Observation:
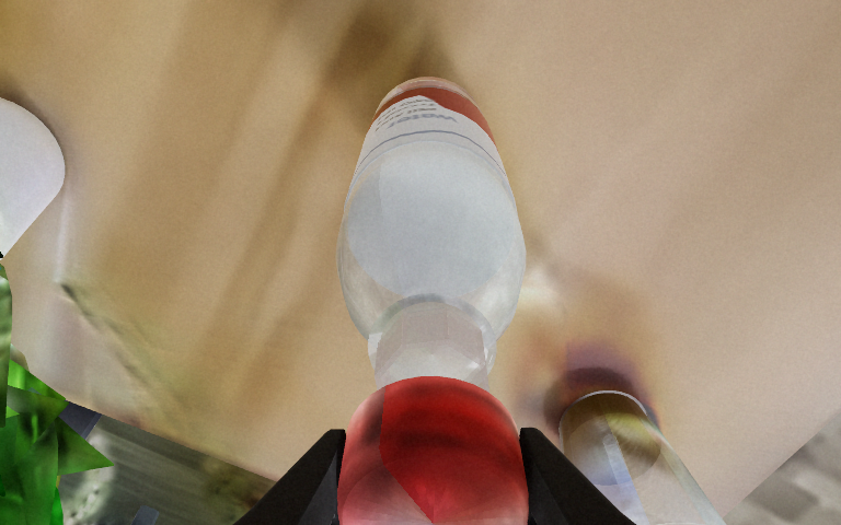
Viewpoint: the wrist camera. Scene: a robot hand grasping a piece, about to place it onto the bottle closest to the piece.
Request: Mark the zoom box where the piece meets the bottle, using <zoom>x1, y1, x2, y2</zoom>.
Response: <zoom>220, 135, 610, 525</zoom>
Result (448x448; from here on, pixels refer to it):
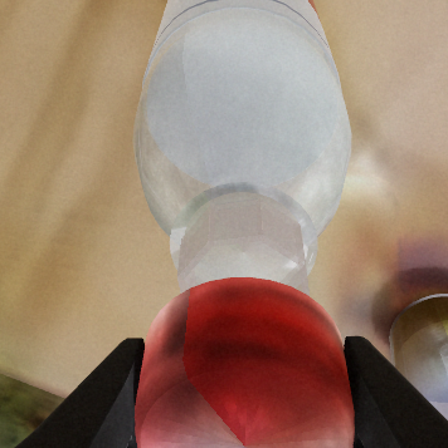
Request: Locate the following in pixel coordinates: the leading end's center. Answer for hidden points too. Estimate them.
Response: [244, 357]
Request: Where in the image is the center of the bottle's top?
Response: [243, 290]
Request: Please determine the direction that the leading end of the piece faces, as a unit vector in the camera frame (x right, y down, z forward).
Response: [0.01, -0.46, 0.89]
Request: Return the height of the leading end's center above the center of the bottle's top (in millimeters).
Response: 26.0
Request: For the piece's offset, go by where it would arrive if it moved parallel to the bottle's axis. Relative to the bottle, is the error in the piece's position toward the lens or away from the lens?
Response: Toward the lens
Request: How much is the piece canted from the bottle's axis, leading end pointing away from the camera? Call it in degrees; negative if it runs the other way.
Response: 0
